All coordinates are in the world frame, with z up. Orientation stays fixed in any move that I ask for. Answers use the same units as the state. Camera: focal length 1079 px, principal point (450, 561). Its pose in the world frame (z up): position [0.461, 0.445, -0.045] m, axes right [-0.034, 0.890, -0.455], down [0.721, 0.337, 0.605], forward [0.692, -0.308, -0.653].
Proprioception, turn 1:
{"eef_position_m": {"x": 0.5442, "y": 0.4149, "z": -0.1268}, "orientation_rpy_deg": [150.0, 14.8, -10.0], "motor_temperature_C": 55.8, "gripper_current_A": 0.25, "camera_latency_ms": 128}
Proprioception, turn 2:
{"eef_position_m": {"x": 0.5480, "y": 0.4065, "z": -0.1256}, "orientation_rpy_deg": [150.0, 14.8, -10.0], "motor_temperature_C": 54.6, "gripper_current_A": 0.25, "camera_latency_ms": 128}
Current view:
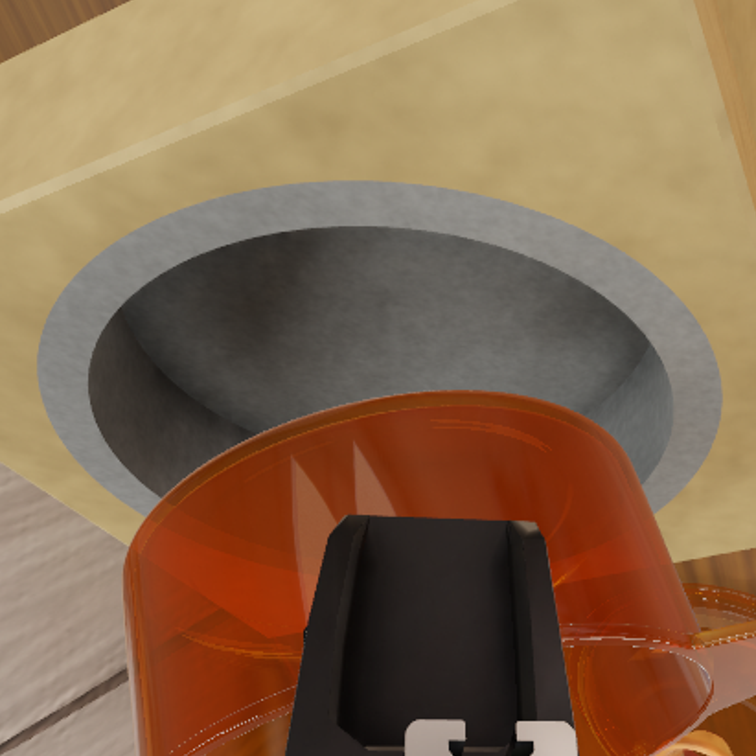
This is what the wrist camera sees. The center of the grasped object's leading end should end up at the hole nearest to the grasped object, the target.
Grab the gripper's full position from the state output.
{"x": 0.5480, "y": 0.4065, "z": -0.1256}
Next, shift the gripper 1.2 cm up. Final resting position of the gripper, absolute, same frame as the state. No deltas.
{"x": 0.5480, "y": 0.4065, "z": -0.1136}
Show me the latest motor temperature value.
54.6 C
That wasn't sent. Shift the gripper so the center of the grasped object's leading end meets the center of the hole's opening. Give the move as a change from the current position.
{"x": -0.0152, "y": -0.0031, "z": -0.0059}
